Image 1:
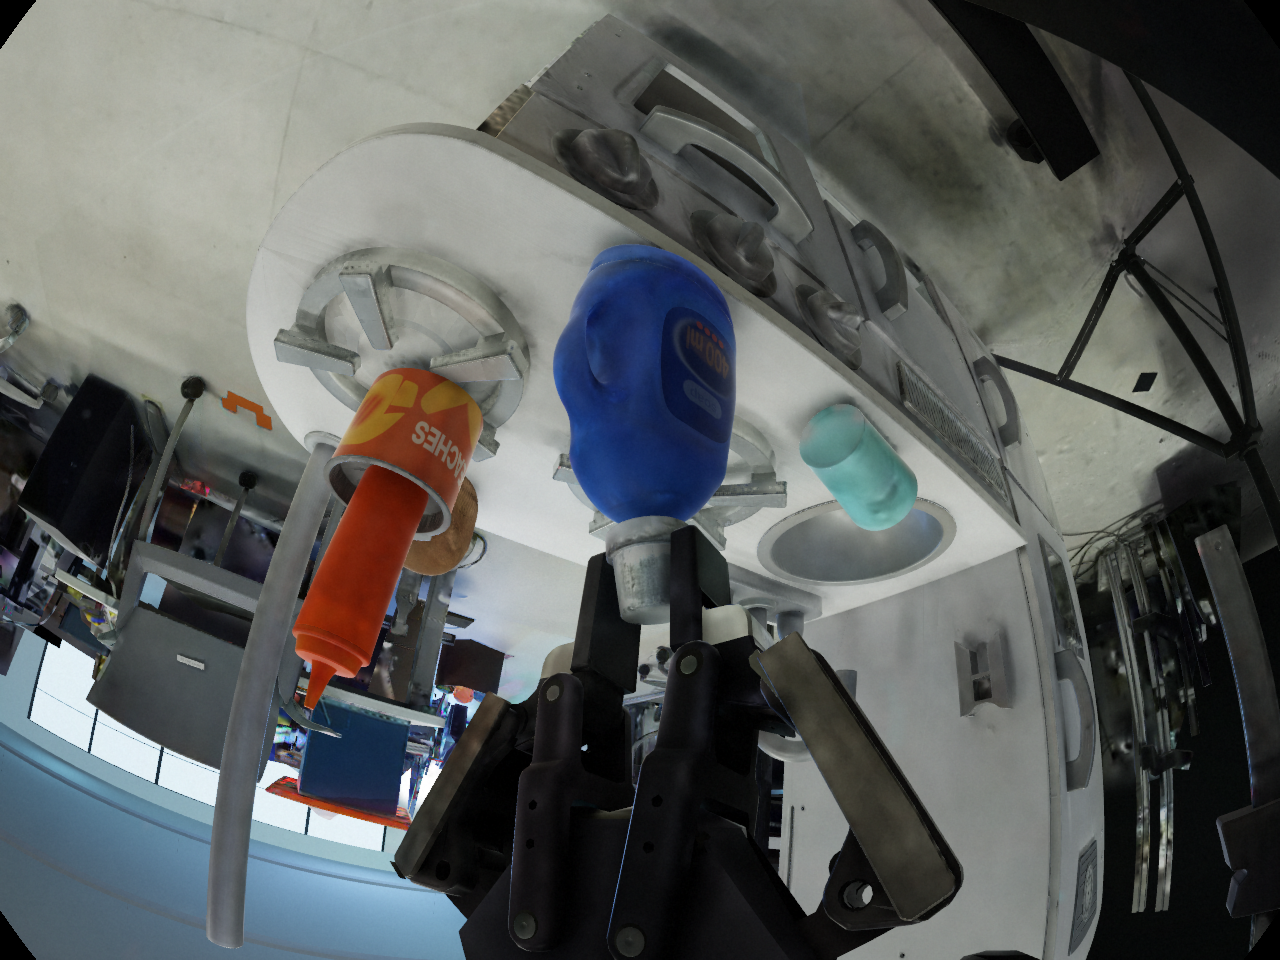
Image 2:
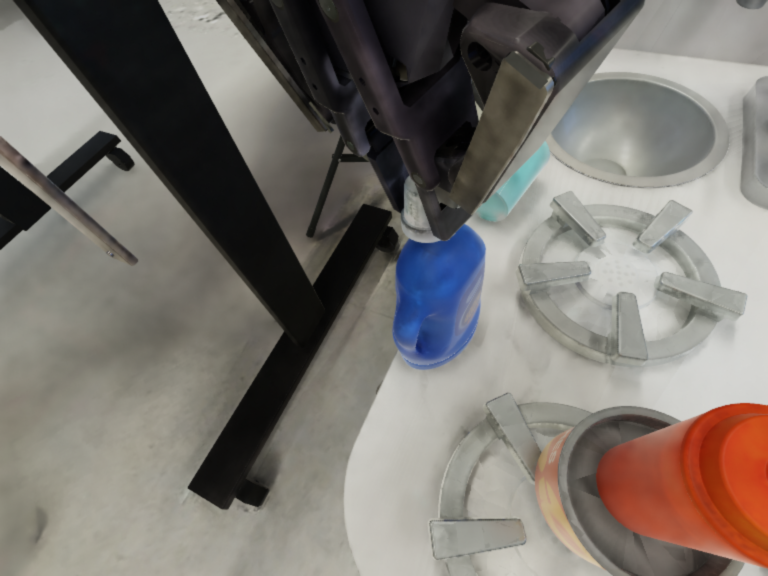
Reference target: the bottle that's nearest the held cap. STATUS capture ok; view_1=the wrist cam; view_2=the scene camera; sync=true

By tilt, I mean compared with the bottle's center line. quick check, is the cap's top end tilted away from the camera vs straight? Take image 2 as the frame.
yes
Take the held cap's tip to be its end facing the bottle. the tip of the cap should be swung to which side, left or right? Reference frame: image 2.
left
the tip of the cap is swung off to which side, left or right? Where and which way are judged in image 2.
right
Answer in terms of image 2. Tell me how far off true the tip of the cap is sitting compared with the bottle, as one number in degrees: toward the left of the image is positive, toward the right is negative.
-2°
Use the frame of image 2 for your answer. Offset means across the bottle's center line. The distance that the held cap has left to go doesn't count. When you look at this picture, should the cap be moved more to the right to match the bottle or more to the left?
right
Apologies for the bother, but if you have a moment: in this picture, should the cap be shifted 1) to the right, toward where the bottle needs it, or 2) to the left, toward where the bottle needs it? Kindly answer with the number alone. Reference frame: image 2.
1
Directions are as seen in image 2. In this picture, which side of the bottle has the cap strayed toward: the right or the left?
It has strayed toward the left.
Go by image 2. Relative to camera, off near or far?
Far
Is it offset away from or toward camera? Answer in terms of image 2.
Away
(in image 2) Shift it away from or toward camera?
Toward
